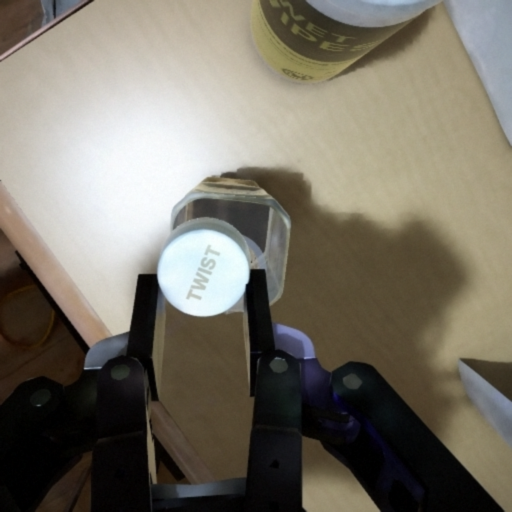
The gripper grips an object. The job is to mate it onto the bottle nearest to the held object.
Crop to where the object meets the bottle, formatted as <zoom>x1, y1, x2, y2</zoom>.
<zoom>110, 170, 320, 380</zoom>
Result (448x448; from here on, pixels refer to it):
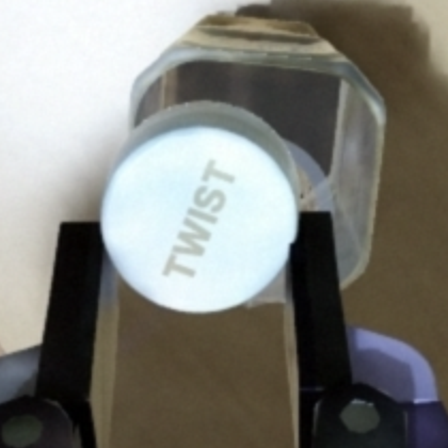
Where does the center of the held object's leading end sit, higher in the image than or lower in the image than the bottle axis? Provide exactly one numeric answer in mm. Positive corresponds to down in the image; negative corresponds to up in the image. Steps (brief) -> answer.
Leading end at x=204, y=193, bottle at x=252, y=237
Gap along the axis ≈ 9.9 mm
Pushed straight on, it lands at x=206, y=181
Its miss has a component of 56.7 px up in the image
Scale that way ≈ 5.41 px/mm
Offset = 56.7 / 5.41 = 10.5 mm
So: -10.5
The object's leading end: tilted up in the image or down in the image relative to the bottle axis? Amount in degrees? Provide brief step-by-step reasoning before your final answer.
Leading end at x=204, y=193
20 mm back along its center line: x=198, y=221
If it were straight, that would be at x=199, y=220
The difference has a component of 0.1 px down in the image
At about 6.41 px/mm, that's 0.1 / 6.41 = 0.0 mm
Its tail end leans asin(0.0 / 20) = 0° that way
So: 0°
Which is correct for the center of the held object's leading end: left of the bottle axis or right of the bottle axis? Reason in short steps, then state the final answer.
Leading end at x=204, y=193, bottle at x=252, y=237
Gap along the axis ≈ 9.9 mm
Pushed straight on, it lands at x=206, y=181
Its miss has a component of 45.2 px left
Scale that way ≈ 5.56 px/mm
Offset = 45.2 / 5.56 = 8.1 mm
So: Left
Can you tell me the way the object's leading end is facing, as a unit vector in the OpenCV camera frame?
[-0.05, -0.20, 0.98]
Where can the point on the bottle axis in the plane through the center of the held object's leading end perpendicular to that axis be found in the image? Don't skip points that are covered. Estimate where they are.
x=253, y=252
